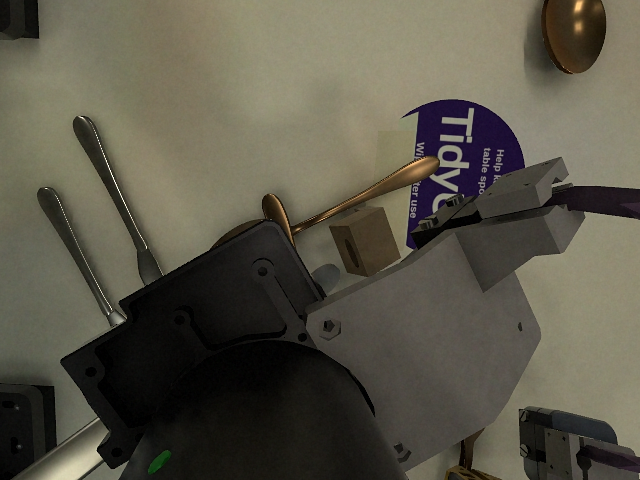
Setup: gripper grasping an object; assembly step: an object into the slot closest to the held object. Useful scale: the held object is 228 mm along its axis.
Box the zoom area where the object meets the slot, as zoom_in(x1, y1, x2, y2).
zoom_in(290, 210, 390, 310)
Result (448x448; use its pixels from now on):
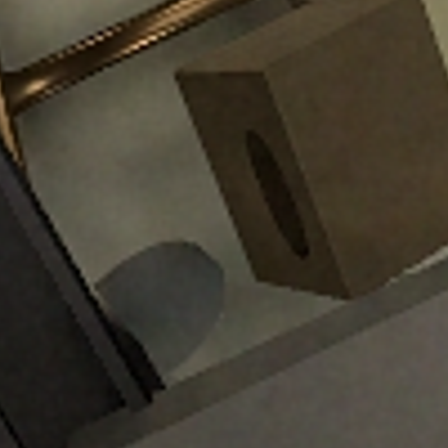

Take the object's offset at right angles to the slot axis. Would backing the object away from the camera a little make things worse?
Yes

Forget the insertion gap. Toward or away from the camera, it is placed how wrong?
Too far away from the camera

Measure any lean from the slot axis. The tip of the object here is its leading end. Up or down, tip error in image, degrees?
Up 6°

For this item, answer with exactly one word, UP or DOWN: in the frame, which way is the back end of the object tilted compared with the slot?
DOWN

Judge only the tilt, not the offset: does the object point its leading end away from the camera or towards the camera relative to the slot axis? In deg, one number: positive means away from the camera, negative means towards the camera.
3

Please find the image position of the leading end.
(214, 266)

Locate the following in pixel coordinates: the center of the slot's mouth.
(276, 194)

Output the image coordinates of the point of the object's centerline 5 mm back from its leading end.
(188, 285)

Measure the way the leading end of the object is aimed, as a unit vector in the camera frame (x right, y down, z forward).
[0.75, -0.49, 0.45]

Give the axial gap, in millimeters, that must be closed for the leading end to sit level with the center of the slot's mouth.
9.5 mm

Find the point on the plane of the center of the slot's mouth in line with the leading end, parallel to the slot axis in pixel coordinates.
(266, 236)

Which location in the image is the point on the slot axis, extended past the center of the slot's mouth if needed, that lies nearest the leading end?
(222, 225)

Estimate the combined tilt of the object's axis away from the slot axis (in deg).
6°
